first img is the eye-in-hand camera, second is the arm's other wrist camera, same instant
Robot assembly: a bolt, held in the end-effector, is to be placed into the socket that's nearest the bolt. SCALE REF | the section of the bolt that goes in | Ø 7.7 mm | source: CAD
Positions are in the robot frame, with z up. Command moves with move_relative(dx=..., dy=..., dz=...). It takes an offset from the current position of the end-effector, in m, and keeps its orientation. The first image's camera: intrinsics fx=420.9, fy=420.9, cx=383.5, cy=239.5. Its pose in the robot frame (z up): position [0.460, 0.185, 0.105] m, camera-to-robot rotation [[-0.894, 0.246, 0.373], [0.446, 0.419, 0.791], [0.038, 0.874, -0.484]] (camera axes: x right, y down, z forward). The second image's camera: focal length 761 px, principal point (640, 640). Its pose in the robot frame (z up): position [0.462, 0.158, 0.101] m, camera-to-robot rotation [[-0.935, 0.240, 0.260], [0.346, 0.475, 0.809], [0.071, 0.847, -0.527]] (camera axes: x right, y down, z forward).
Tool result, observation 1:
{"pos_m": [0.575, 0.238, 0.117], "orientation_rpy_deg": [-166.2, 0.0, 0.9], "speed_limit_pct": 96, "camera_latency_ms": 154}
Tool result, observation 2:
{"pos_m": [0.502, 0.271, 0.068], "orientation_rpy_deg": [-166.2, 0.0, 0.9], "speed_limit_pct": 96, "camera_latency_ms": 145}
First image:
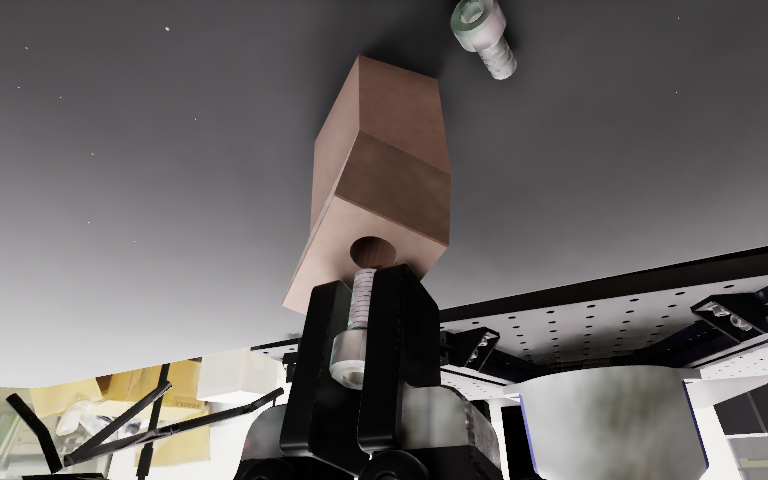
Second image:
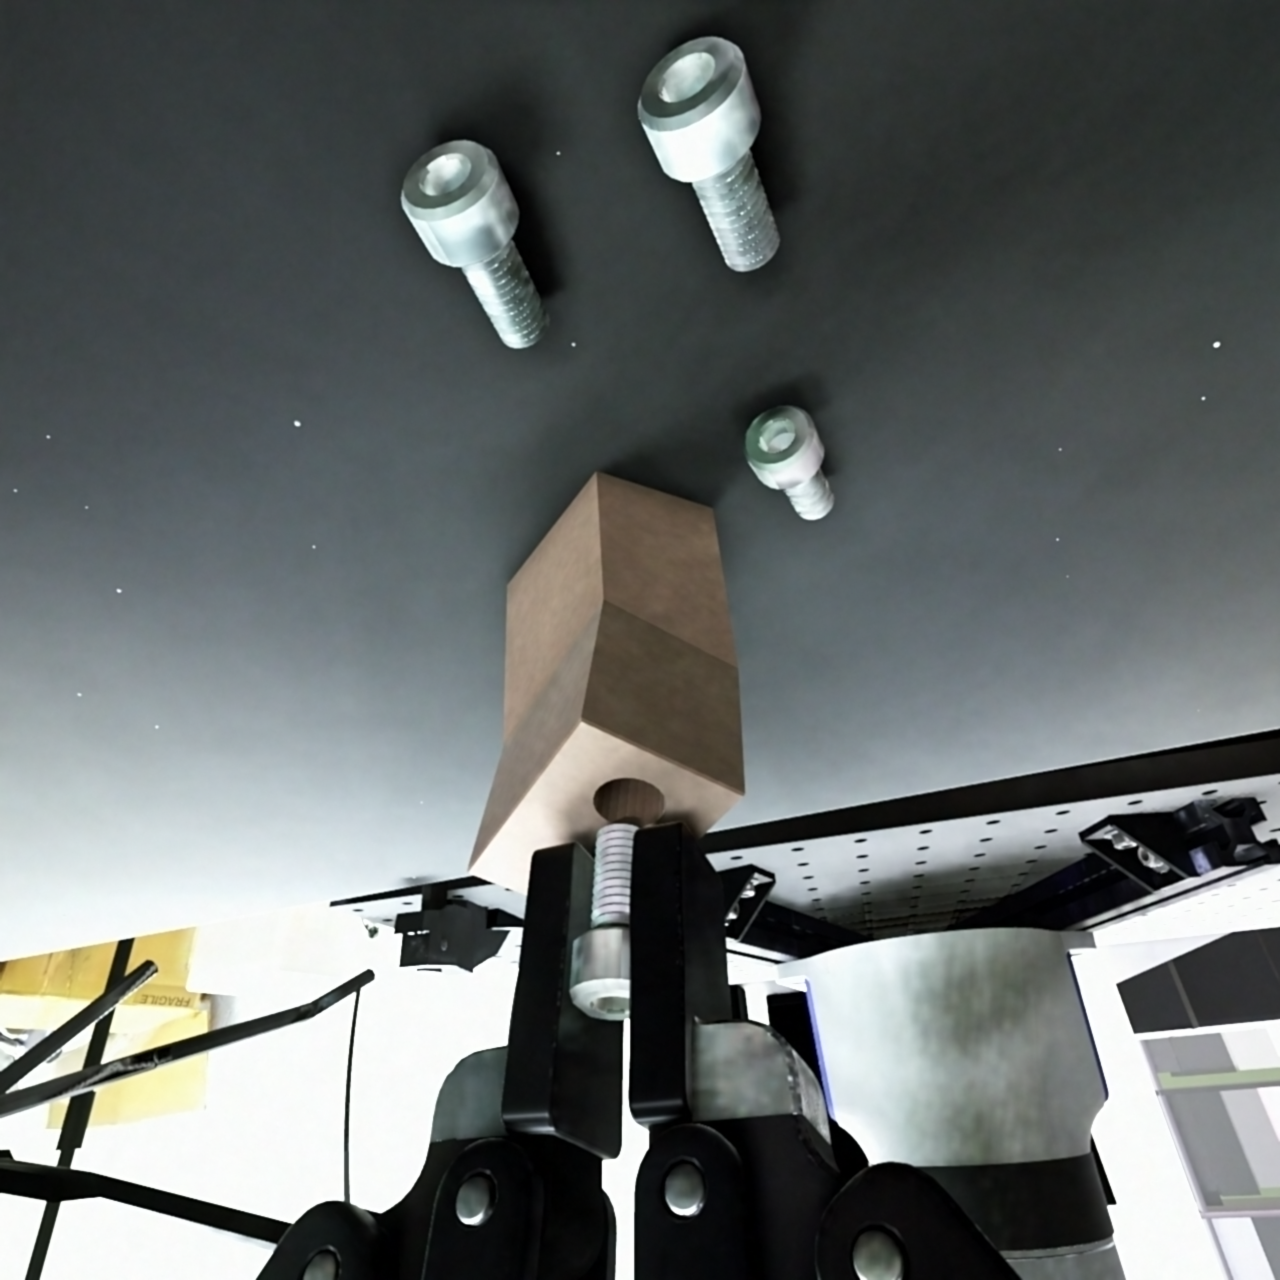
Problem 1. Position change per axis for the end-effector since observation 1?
[-0.073, 0.033, -0.049]
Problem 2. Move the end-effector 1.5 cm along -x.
move_relative(dx=-0.015, dy=0.000, dz=0.000)
